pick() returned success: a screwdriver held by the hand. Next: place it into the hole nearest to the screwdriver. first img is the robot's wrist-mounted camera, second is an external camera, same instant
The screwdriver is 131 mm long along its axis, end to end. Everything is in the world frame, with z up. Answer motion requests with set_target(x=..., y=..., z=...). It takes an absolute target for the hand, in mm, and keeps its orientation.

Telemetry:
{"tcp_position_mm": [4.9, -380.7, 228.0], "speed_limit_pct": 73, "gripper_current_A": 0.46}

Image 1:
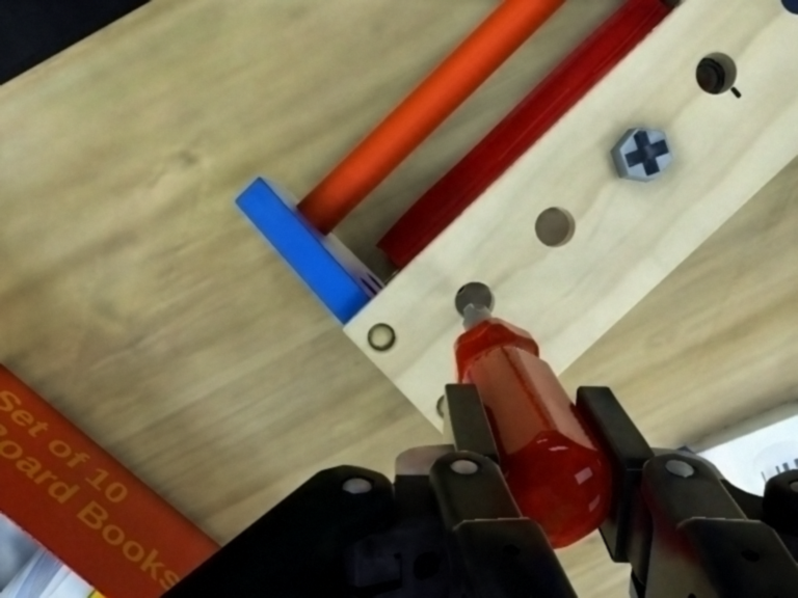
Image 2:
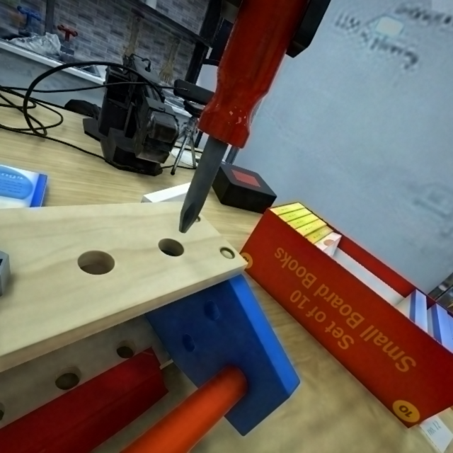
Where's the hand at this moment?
[4.9, -380.7, 228.0]

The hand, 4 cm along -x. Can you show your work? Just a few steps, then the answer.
Now at [4.9, -380.7, 228.0]
Move by [-40.0, 0.0, 0.0]
x: 4.9 - 40.0 = -35.1
y: -380.7 + 0.0 = -380.7
z: 228.0 + 0.0 = 228.0
=> set_target(x=-35.1, y=-380.7, z=228.0)
